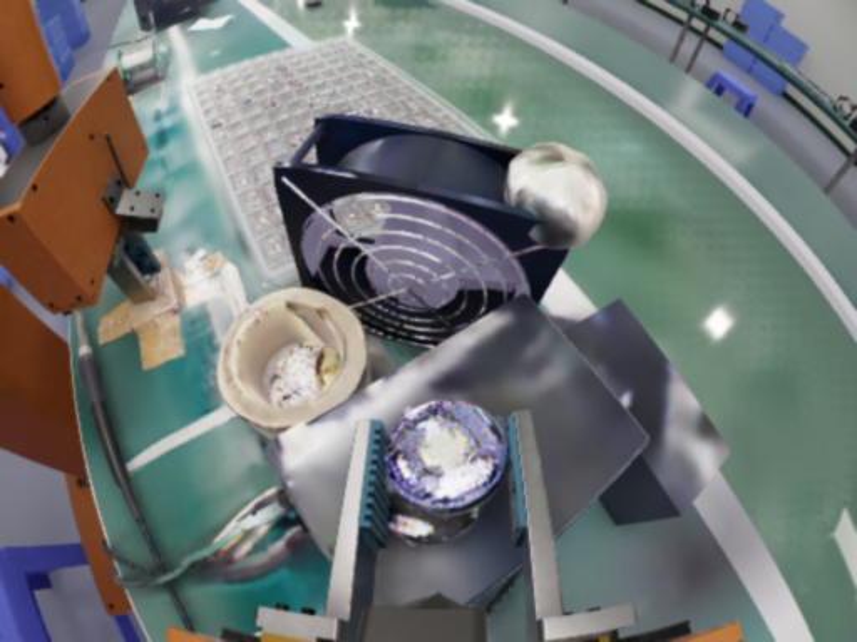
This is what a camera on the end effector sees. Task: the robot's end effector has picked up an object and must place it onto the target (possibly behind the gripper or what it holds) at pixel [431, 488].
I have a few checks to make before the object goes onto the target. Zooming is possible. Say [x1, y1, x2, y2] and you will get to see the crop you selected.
[340, 360, 580, 600]
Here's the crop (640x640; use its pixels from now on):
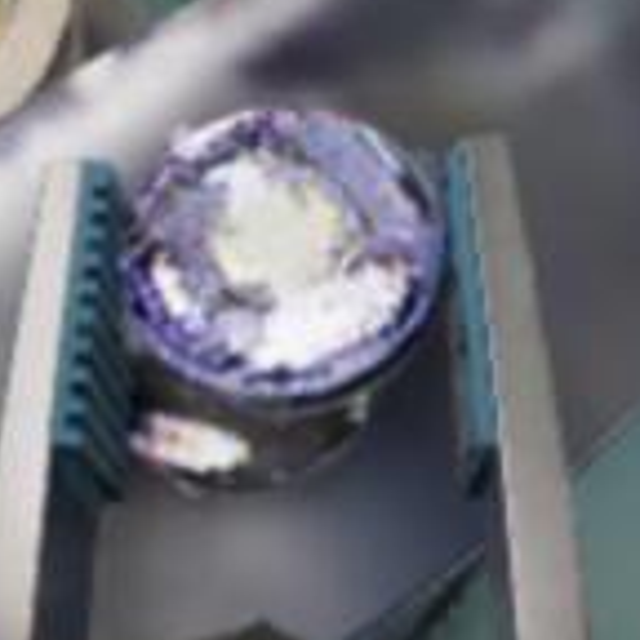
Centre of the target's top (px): (244, 342)
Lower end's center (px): (285, 267)
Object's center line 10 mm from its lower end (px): (279, 241)
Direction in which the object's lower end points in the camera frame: [0.12, 0.65, 0.75]
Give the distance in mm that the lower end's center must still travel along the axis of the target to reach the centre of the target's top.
Hard to tell when looking along the axis: about 1 to 18 mm. A look from the side would settle it.
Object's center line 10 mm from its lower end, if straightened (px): (294, 254)
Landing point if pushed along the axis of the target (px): (278, 276)
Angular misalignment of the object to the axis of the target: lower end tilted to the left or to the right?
Right
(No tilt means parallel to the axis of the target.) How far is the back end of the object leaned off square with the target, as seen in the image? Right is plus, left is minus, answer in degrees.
-12°
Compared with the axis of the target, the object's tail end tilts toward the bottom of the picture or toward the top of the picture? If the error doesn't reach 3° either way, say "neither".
Up
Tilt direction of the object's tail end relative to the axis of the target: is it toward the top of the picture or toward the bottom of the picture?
Up
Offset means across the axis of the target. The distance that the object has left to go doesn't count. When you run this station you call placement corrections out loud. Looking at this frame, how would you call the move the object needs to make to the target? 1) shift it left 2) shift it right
1
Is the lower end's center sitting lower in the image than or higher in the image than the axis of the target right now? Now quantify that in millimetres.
10.2 mm higher
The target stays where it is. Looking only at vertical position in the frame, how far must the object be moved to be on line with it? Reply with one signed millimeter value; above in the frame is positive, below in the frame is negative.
-10.2 mm
